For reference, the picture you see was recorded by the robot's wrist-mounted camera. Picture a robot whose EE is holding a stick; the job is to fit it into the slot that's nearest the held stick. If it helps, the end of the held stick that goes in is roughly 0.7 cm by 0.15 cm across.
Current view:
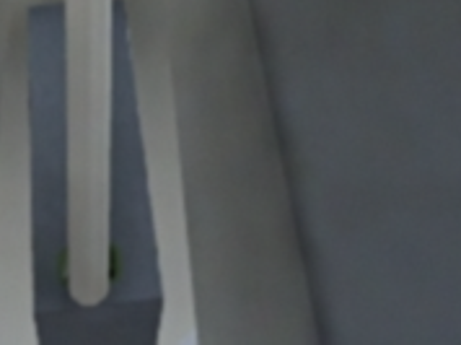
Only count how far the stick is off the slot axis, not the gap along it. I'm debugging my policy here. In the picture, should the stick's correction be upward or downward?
Upward
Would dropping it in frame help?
No
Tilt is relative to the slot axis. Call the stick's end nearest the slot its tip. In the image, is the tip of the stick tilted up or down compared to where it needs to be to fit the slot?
down
